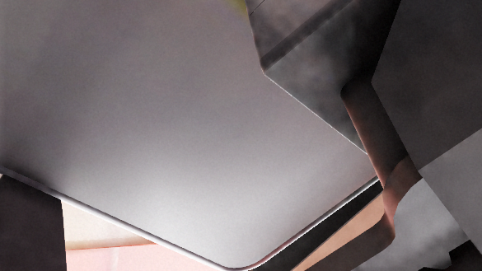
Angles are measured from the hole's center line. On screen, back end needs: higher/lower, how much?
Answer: Lower, 3°

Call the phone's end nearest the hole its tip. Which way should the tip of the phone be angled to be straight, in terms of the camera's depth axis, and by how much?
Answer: Toward the camera, 4°

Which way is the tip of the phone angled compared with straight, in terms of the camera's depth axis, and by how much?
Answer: Away from the camera, 4°

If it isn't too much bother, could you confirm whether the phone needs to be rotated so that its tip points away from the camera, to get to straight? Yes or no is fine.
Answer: No

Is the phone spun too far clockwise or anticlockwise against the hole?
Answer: clockwise

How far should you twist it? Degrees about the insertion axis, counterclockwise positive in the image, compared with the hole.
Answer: +3

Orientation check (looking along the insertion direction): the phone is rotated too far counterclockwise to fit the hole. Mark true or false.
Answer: False
